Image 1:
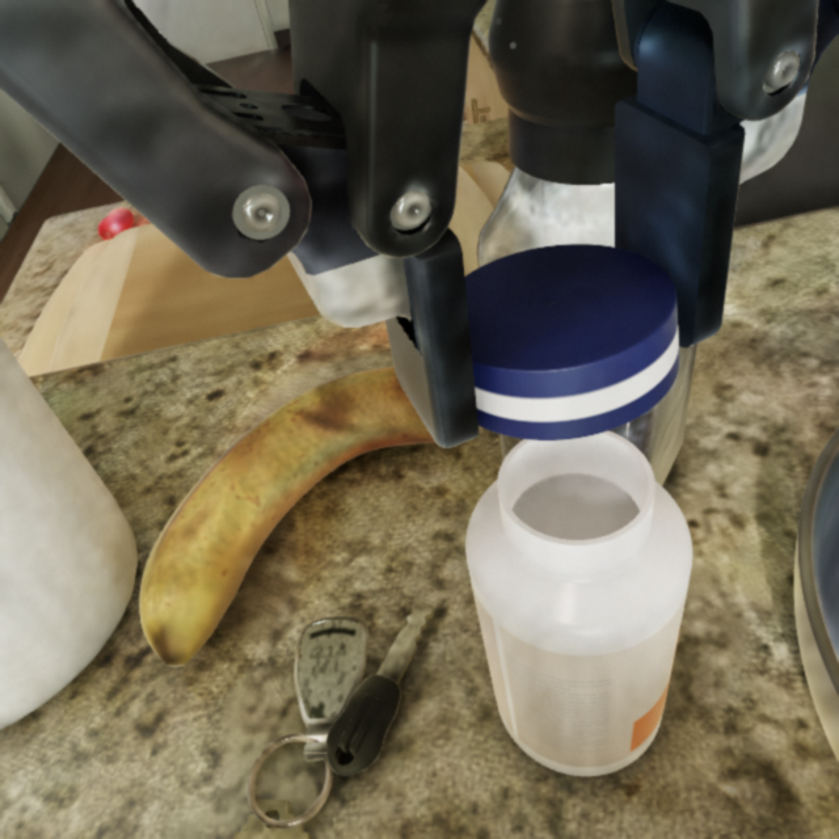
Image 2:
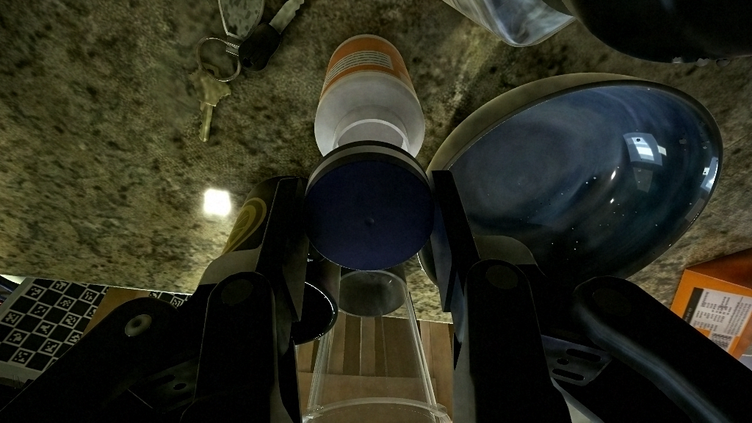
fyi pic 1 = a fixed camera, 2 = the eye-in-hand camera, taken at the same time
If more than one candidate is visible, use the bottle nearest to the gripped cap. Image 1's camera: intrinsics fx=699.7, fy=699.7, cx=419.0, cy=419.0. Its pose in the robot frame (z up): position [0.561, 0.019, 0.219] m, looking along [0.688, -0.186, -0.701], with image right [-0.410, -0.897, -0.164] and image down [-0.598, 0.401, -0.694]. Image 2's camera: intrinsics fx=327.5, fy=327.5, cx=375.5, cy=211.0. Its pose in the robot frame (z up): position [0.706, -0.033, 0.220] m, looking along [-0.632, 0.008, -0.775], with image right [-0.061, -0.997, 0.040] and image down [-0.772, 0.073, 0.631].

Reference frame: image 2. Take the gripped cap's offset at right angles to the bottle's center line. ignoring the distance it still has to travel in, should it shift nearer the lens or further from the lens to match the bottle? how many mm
further from the lens, 2.1 mm

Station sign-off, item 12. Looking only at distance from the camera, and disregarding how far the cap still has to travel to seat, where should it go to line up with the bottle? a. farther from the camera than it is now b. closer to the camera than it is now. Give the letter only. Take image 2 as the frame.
a

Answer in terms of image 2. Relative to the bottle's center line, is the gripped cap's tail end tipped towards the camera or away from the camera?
towards
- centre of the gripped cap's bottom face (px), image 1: (557, 365)
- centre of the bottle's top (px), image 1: (574, 480)
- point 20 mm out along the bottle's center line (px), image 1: (573, 412)
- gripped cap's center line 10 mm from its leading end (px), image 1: (552, 317)
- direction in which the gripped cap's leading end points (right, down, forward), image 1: [0.21, 0.76, 0.62]
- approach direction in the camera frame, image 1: [0.16, 0.69, 0.70]
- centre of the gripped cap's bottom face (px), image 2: (368, 198)
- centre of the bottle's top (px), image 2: (371, 156)
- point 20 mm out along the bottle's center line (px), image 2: (373, 184)
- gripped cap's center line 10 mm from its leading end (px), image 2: (369, 215)
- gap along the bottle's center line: 31.0 mm
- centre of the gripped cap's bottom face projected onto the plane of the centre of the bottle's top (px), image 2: (366, 151)
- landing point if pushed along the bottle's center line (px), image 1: (561, 477)

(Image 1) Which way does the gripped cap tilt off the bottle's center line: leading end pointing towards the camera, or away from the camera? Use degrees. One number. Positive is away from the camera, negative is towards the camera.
-5

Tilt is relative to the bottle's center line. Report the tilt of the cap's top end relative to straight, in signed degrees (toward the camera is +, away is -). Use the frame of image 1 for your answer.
-5°
